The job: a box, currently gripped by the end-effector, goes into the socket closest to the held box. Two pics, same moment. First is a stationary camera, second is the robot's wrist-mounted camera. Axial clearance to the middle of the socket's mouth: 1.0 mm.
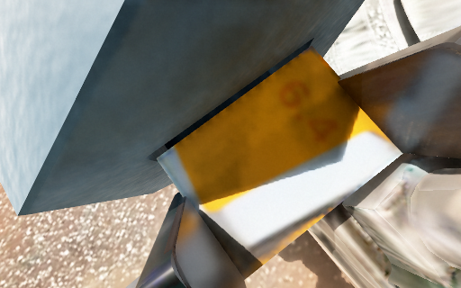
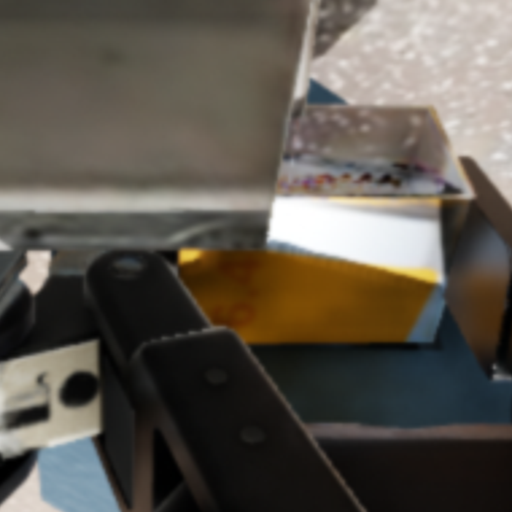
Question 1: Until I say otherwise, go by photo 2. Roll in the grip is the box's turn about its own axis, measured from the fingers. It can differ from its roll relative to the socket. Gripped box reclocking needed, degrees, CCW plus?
-1.5°

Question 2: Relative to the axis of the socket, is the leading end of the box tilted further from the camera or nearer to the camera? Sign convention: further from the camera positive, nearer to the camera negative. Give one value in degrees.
-2.6

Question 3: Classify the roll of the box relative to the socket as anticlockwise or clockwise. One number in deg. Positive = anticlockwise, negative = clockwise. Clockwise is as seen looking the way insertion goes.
2.3

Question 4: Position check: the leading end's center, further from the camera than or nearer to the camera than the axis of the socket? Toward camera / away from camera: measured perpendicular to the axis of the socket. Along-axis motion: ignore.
Nearer

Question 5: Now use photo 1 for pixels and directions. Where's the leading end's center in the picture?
x=236, y=114

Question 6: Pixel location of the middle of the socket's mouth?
x=234, y=114

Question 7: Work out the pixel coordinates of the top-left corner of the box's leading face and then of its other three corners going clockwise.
x=155, y=158, x=312, y=44, x=285, y=86, x=183, y=162

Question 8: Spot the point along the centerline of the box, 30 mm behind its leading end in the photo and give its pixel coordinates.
x=296, y=191

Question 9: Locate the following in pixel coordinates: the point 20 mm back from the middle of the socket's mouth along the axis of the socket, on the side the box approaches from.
x=272, y=162

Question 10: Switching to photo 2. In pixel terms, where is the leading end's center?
x=288, y=289

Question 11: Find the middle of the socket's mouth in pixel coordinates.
x=286, y=282

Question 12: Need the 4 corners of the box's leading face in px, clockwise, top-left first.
x=157, y=242, x=398, y=241, x=433, y=342, x=162, y=344

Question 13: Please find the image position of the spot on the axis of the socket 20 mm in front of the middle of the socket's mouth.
x=298, y=208

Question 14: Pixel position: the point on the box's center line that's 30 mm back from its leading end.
x=308, y=168

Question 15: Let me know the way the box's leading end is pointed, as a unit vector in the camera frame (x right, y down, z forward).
[-0.04, 0.82, 0.57]

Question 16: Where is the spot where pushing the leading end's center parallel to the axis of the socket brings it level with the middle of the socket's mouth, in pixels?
x=287, y=293

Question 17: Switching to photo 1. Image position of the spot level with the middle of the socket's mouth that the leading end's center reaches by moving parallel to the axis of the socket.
x=234, y=111

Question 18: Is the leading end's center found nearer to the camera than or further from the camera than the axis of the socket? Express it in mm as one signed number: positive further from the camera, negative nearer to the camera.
-2.6

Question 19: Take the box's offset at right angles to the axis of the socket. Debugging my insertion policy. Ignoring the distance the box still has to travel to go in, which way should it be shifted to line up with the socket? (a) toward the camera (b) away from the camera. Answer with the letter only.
b
